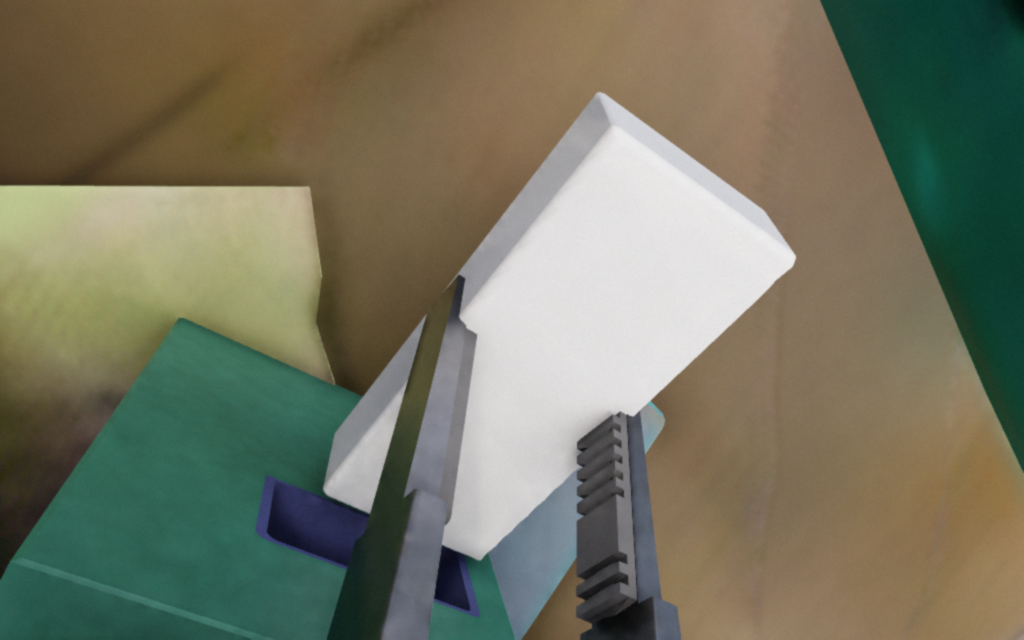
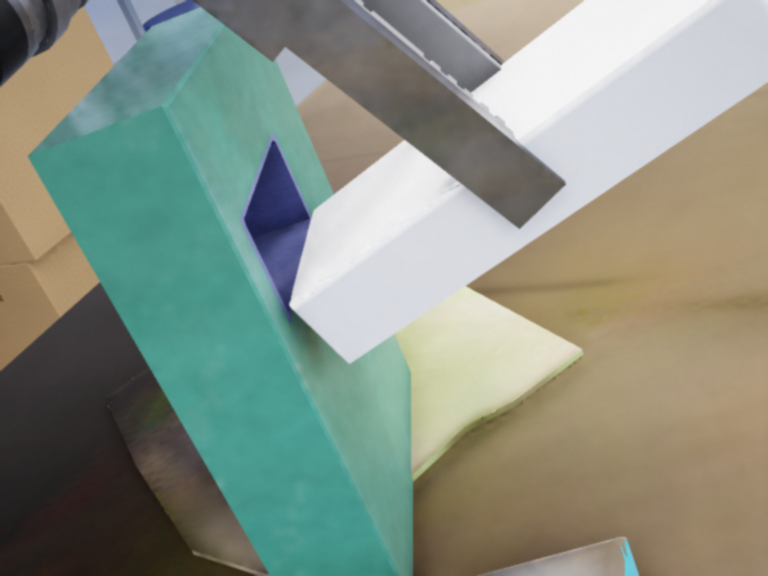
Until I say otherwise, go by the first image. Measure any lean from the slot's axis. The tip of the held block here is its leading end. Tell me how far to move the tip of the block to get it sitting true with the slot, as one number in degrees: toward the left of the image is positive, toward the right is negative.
-8.5°
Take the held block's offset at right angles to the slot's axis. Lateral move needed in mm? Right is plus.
-2 mm
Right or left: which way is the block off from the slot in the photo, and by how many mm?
Right, 2 mm
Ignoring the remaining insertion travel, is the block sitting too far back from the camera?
Yes.
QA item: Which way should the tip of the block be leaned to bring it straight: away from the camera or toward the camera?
The tip should be leaned 18.0° toward the camera.
